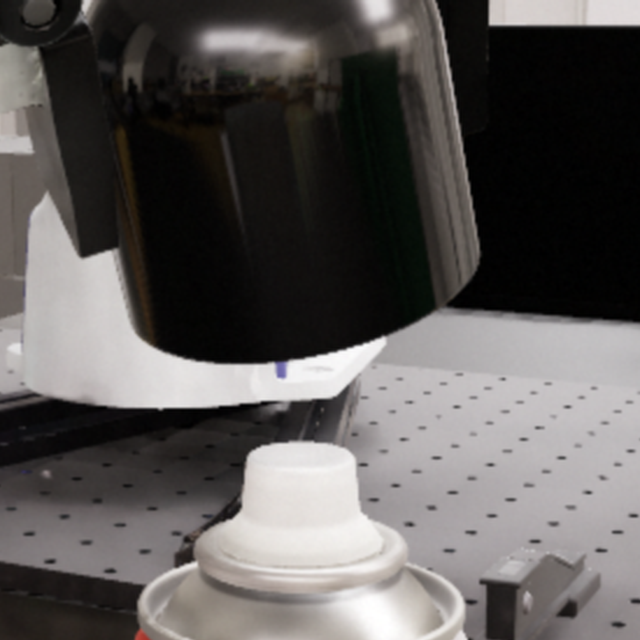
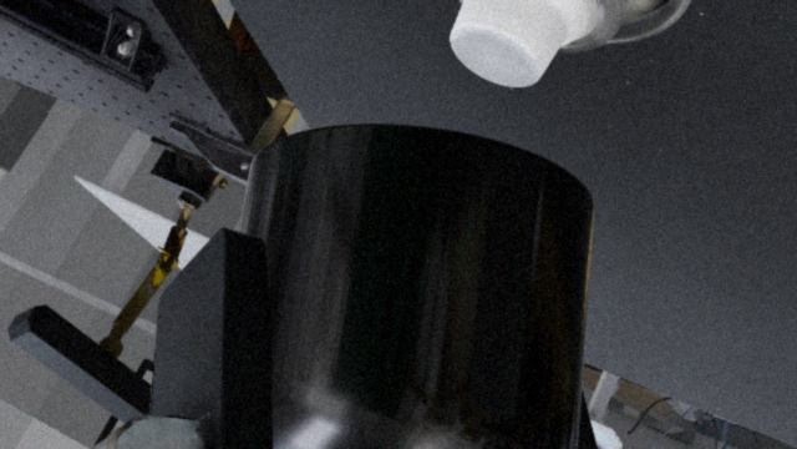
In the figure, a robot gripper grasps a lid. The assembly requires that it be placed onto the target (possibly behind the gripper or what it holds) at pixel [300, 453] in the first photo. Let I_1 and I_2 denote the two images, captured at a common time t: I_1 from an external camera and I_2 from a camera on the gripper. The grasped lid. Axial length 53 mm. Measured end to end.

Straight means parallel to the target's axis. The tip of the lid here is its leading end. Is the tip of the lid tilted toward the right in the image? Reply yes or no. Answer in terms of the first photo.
yes
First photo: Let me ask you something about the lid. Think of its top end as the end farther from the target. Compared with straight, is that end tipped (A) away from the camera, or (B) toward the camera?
B
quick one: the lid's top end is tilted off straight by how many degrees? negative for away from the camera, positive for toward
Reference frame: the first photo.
+16°
